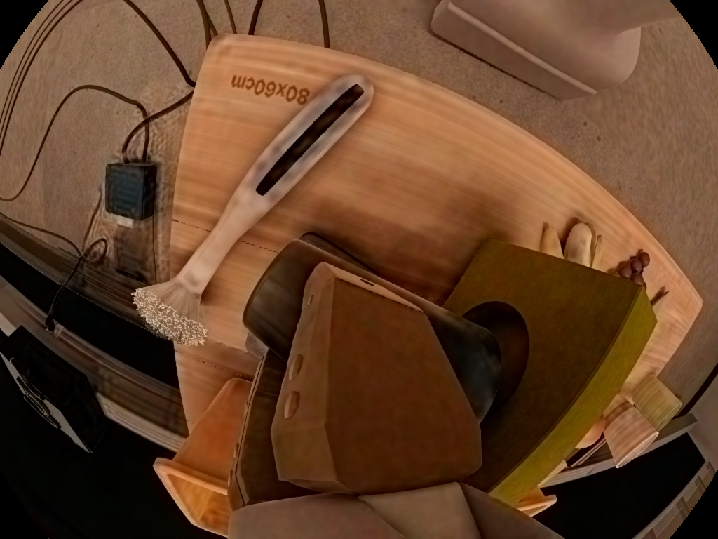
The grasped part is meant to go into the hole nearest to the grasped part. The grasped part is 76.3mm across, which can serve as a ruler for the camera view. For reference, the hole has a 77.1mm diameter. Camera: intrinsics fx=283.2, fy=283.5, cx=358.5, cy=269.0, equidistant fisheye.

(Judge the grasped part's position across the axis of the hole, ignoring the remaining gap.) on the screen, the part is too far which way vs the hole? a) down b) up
a
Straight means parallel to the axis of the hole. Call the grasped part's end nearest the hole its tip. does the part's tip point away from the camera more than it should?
no
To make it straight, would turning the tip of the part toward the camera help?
No
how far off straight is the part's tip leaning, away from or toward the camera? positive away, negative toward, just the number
-7°
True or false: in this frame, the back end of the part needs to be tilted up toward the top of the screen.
False
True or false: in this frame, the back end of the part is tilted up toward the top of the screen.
True
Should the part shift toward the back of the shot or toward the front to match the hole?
Toward the back
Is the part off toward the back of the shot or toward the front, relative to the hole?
Toward the front
